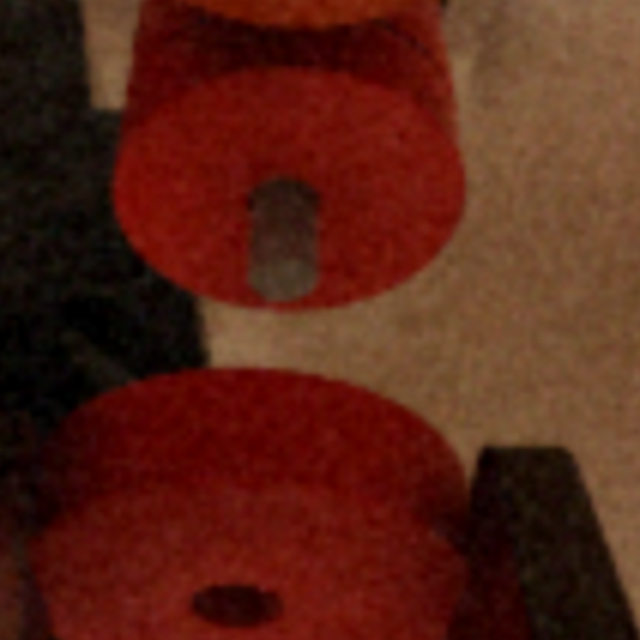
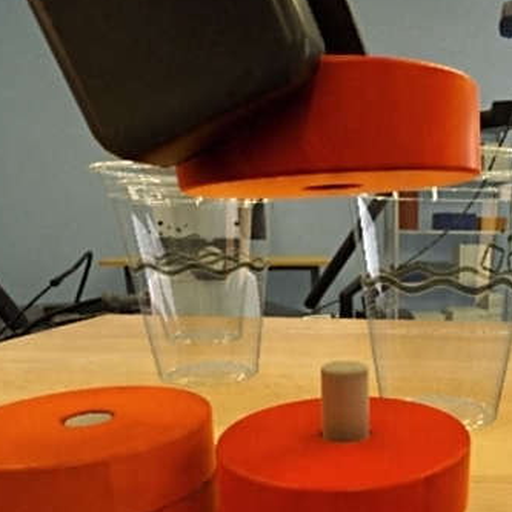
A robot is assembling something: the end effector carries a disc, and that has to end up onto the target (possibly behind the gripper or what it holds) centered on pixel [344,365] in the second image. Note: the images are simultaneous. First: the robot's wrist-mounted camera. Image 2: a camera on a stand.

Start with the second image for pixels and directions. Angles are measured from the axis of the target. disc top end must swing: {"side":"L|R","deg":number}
{"side":"R","deg":5}
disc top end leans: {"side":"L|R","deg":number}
{"side":"L","deg":5}
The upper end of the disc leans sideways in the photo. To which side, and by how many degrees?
Left, 5°
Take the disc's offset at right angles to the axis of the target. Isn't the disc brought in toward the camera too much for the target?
Yes
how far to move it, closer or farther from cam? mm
farther, 2.6 mm
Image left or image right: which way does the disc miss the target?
Image left
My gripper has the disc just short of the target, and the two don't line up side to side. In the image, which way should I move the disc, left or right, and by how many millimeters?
Right, 0.7 mm
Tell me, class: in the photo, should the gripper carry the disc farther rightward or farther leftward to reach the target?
It should carry it farther rightward.
